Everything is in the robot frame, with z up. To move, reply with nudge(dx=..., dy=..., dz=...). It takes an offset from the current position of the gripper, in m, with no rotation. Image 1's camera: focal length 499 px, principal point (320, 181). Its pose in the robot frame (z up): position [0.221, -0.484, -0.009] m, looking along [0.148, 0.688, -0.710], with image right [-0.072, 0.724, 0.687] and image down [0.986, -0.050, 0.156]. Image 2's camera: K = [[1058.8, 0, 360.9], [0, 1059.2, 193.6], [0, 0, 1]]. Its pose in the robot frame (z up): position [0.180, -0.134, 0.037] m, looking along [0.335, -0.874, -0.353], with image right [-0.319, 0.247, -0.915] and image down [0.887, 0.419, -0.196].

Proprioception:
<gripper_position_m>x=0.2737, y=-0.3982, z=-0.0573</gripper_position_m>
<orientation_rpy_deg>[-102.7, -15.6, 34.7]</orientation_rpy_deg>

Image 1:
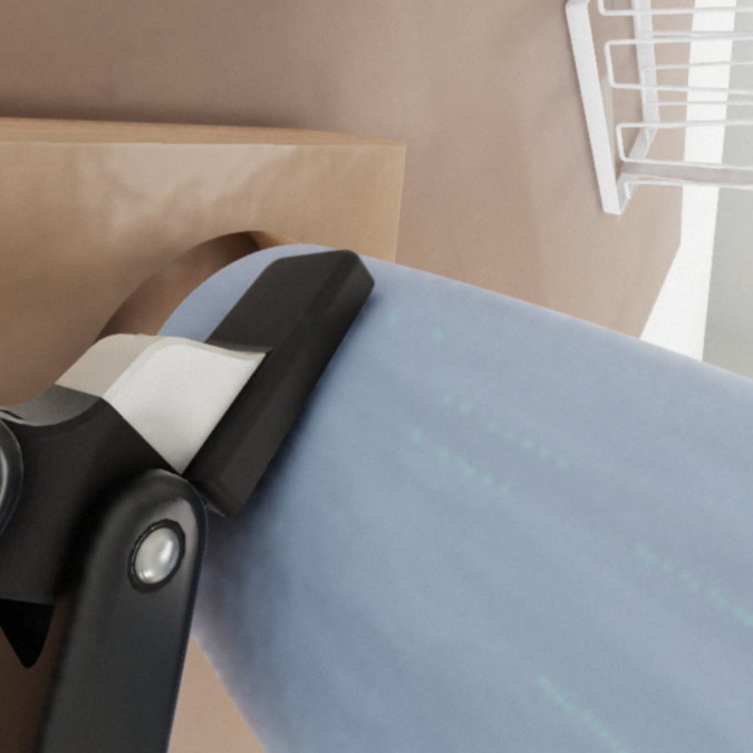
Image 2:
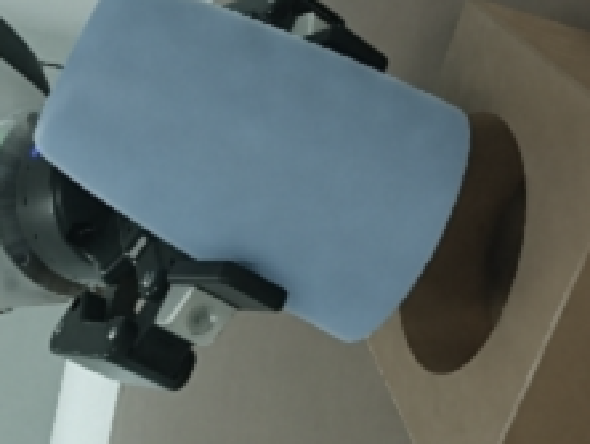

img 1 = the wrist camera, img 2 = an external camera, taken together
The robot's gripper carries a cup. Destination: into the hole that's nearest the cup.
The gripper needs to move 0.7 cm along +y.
nudge(dx=0.0000, dy=0.0070, dz=0.0000)

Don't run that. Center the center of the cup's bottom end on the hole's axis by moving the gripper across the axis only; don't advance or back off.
nudge(dx=0.0030, dy=-0.0028, dz=0.0000)
